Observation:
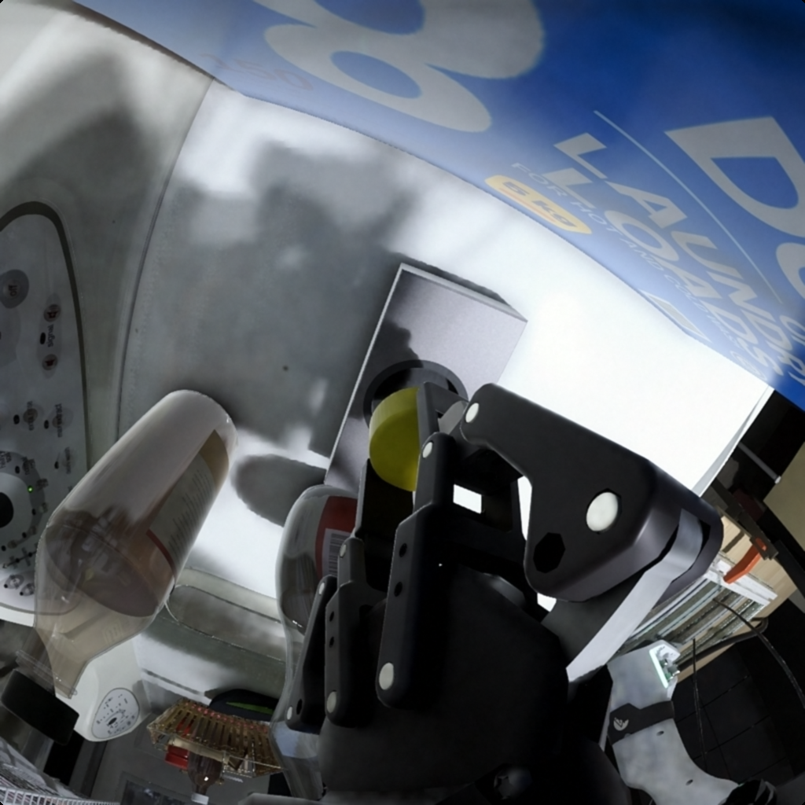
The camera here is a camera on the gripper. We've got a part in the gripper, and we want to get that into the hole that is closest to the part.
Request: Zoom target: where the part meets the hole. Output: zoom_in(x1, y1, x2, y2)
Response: zoom_in(320, 300, 520, 500)
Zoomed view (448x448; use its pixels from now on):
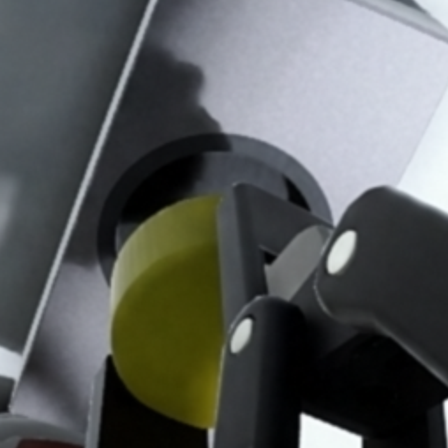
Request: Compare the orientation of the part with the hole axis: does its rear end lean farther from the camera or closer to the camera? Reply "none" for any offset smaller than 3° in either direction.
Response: none
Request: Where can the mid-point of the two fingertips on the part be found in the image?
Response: [212, 303]
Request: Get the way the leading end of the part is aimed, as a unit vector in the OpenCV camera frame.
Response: [-0.03, -0.49, 0.87]
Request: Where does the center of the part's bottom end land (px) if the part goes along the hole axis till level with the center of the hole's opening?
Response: [213, 218]
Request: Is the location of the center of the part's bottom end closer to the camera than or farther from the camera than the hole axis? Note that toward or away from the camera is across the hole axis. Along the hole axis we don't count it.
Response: closer
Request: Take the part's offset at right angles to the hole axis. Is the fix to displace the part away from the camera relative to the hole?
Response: Yes
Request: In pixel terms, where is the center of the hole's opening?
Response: [216, 245]
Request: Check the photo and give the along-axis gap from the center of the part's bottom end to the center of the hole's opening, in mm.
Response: 30 mm
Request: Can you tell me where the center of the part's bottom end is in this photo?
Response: [219, 290]
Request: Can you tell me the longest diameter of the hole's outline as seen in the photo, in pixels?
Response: 200 px
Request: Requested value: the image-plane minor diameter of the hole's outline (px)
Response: 176 px
